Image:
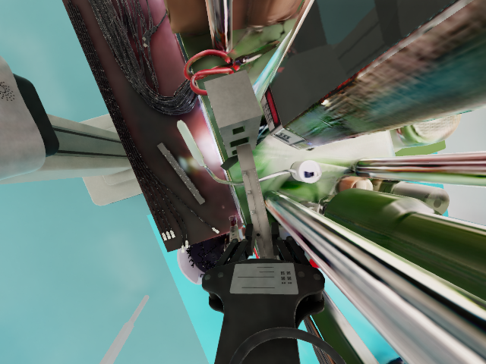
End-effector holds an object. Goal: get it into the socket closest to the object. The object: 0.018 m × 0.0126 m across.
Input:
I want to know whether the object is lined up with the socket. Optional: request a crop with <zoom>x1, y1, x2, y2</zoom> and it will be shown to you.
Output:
<zoom>190, 120, 290, 220</zoom>
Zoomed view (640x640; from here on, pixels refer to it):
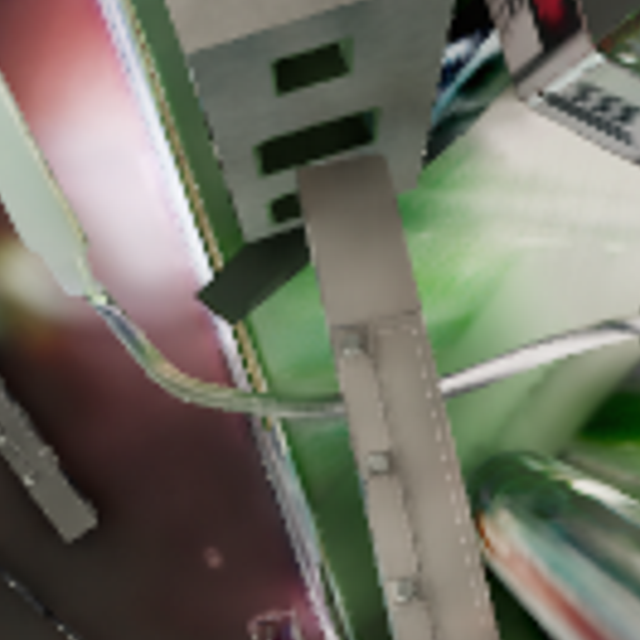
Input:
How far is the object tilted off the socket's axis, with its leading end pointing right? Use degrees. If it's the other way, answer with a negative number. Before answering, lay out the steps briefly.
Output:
Leading end at [340, 171]
50 mm back along its center line: [394, 413]
If it were straight, that would be at [421, 409]
The difference has a component of 26.6 px left
At about 5.27 px/mm, that's 26.6 / 5.27 = 5.0 mm
Its back end leans asin(5.0 / 50) = 6° that way, so its leading end points right
Answer: 6
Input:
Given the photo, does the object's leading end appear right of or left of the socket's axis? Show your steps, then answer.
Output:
Leading end at [340, 171], socket at [317, 142]
Gap along the axis ≈ 7.1 mm
Pushed straight in, it lands at [329, 138]
Its miss has a component of 12.8 px right
Scale that way ≈ 5.04 px/mm
Offset = 12.8 / 5.04 = 2.5 mm
Answer: right
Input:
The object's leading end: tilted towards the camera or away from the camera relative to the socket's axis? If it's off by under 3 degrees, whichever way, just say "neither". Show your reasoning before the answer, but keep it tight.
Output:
If it were straight, the object would be seen about 71° from end-on
It's seen about 66° from end-on
Its back end leans 71 - 66 = 5° towards the camera, so its leading end points away from the camera
Answer: away
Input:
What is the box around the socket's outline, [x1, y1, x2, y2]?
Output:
[257, 106, 375, 176]
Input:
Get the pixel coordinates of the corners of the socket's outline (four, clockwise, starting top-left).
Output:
[257, 143], [375, 106], [372, 142], [264, 176]
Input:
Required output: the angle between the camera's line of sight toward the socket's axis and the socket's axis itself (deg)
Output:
69 degrees
